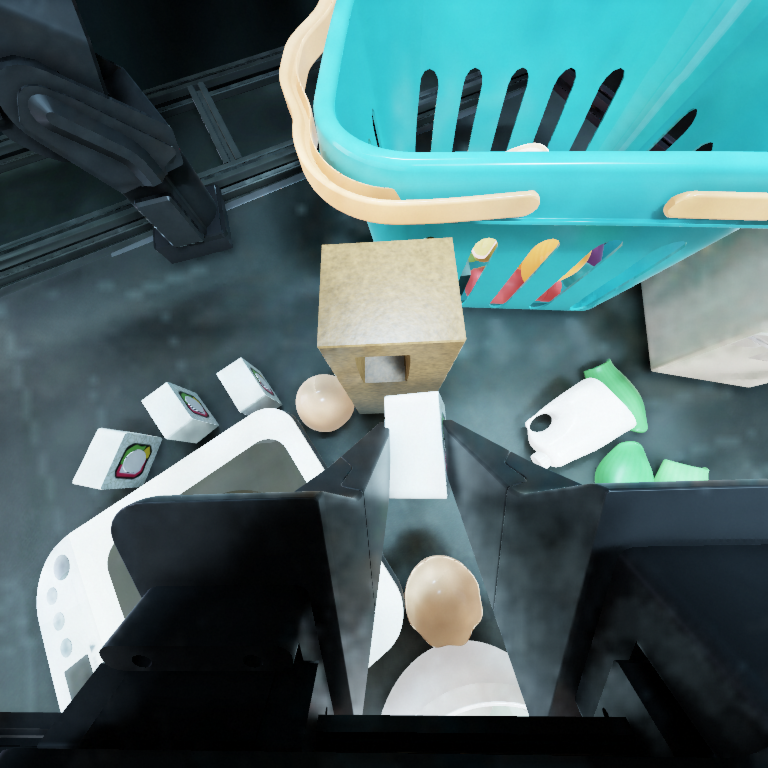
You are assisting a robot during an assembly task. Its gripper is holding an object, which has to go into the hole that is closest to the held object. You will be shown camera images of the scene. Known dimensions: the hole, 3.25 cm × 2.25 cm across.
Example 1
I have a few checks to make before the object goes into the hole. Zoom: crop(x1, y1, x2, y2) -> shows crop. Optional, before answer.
crop(340, 290, 570, 520)
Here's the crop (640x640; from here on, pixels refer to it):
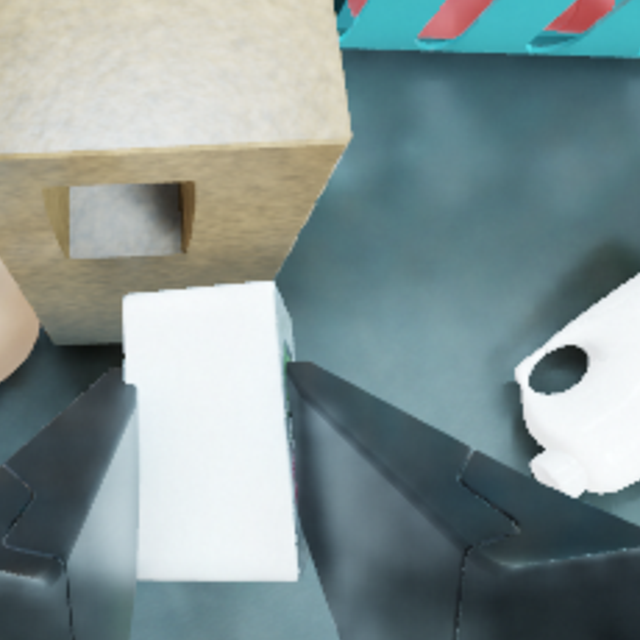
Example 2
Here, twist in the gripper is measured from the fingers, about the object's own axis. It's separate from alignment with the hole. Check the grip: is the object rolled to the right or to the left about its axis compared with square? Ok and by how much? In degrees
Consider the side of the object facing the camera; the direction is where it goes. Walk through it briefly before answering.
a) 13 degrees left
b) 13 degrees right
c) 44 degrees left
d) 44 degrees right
Across its leading end, its midline runs from (149, 312) to (282, 300)
Square in the fingers, that would run from (147, 309) to (282, 303)
So it's rolled about 13° to the left
=> a
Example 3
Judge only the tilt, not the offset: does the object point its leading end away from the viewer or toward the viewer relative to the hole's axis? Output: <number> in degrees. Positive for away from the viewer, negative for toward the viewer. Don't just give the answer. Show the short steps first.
If it were straight, the object would be seen about 76° from end-on
It's seen about 79° from end-on
Its back end leans 79 - 76 = 3° away from the viewer, so its leading end points toward the viewer
=> -3
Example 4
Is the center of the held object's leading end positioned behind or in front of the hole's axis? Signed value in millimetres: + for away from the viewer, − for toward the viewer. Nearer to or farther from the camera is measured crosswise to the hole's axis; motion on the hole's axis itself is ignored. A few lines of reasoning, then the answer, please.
Leading end at (214, 306), hole at (122, 225)
Gap along the axis ≈ 14.8 mm
Pushed straight in, it lands at (208, 214)
Its miss has a component of 5.8 px toward the viewer
Scale that way ≈ 2.25 px/mm
Offset = 5.8 / 2.25 = 2.6 mm
=> -2.6
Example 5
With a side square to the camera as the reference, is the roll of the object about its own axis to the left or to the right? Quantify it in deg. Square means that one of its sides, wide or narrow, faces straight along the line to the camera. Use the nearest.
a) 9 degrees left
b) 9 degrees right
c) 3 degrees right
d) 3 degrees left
a
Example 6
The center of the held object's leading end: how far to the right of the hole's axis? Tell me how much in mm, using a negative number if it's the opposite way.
13.5
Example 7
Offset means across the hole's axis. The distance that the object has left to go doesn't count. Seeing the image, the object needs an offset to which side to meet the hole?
The left
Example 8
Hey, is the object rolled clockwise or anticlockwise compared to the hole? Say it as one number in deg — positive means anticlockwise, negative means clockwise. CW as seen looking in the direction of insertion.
14
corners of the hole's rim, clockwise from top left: (37, 188), (199, 180), (188, 253), (64, 259)
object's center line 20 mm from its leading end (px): (224, 444)
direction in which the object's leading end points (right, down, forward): [-0.03, -0.97, 0.26]
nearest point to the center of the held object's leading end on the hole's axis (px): (125, 315)
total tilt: 3 degrees
